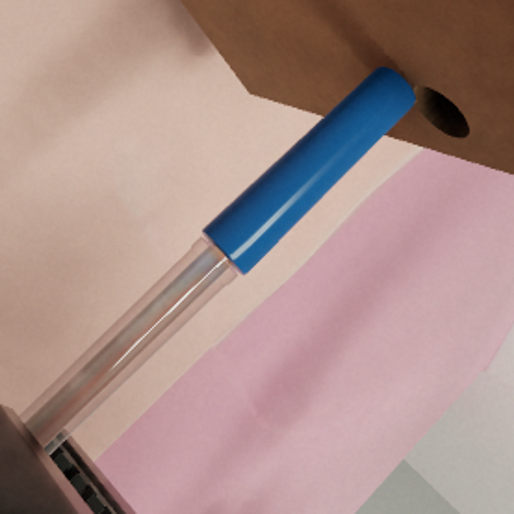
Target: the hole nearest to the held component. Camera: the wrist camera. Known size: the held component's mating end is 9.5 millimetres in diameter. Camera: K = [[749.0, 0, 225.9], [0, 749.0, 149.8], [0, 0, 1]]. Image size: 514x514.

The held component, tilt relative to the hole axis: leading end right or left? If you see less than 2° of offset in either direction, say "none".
none

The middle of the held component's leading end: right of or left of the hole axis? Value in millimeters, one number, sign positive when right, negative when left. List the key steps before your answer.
Leading end at [397, 83], hole at [440, 112]
Gap along the axis ≈ 0.2 mm
Pushed straight in, it lands at [398, 83]
Its miss has a component of 50.2 px left
Scale that way ≈ 6.1 px/mm
Offset = 50.2 / 6.1 = 8.2 mm
Answer: -8.2

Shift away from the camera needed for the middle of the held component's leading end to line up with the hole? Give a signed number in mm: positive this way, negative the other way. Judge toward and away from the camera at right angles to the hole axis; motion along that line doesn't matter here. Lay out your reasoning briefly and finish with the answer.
Leading end at [397, 83], hole at [440, 112]
Gap along the axis ≈ 0.2 mm
Pushed straight in, it lands at [398, 83]
Its miss has a component of 6.7 px farther from the camera
Scale that way ≈ 2.51 px/mm
Offset = 6.7 / 2.51 = 2.7 mm
Answer: -2.7
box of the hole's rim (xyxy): [412, 85, 469, 138]
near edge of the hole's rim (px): [451, 102]
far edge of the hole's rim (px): [429, 121]
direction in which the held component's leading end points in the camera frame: [0.72, -0.67, 0.18]
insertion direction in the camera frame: [0.70, -0.68, 0.19]
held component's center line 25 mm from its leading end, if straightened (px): [295, 187]
